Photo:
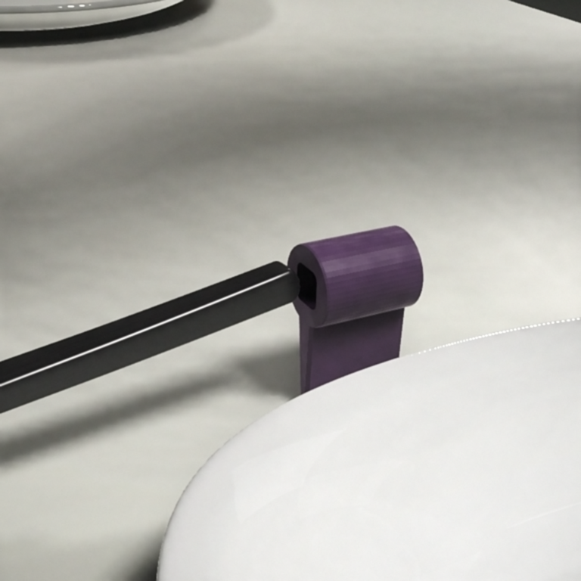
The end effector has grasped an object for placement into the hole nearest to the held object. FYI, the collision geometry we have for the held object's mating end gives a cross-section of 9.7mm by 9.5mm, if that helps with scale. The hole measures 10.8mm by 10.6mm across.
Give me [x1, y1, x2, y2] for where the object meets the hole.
[180, 200, 390, 410]
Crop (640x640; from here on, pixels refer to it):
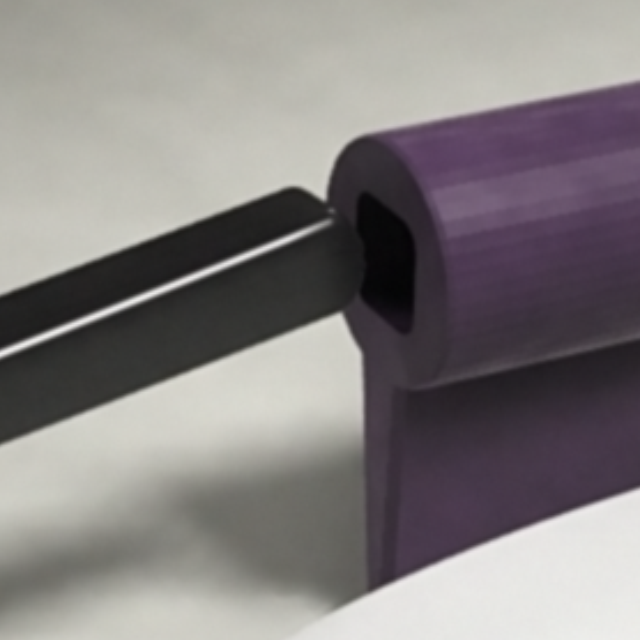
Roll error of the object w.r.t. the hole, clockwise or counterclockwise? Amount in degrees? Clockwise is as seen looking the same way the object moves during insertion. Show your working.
Across its leading end, its midline runs from (338, 194) to (348, 281)
Matched to the hole, that would run from (339, 195) to (347, 281)
So it's rolled about 2° counterclockwise
Final answer: Counterclockwise, 2°
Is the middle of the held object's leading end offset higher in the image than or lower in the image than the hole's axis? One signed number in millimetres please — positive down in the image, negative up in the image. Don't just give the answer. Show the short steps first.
Leading end at (343, 238), hole at (384, 263)
Gap along the axis ≈ 3.4 mm
Pushed straight in, it lands at (378, 231)
Its miss has a component of 32.7 px up in the image
Scale that way ≈ 11.7 px/mm
Offset = 32.7 / 11.7 = 2.8 mm
Final answer: -2.8
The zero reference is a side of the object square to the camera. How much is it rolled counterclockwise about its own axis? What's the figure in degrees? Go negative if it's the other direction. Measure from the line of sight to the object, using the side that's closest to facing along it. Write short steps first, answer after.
Across its leading end, its midline runs from (338, 194) to (348, 281)
Square to the camera, that would run from (325, 192) to (360, 284)
So it's rolled about 31° clockwise
Final answer: -31
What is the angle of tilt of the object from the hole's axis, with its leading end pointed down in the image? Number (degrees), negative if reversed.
-8
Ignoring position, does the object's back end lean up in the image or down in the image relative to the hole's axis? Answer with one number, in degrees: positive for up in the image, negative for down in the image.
-8
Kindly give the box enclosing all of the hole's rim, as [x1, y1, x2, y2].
[353, 182, 417, 345]
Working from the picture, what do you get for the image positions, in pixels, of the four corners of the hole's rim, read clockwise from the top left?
(356, 182), (417, 230), (413, 345), (353, 294)
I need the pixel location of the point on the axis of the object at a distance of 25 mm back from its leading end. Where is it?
(84, 336)
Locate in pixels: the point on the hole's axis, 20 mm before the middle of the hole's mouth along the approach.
(173, 308)
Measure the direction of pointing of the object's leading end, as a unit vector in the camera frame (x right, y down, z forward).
[0.85, -0.33, 0.41]
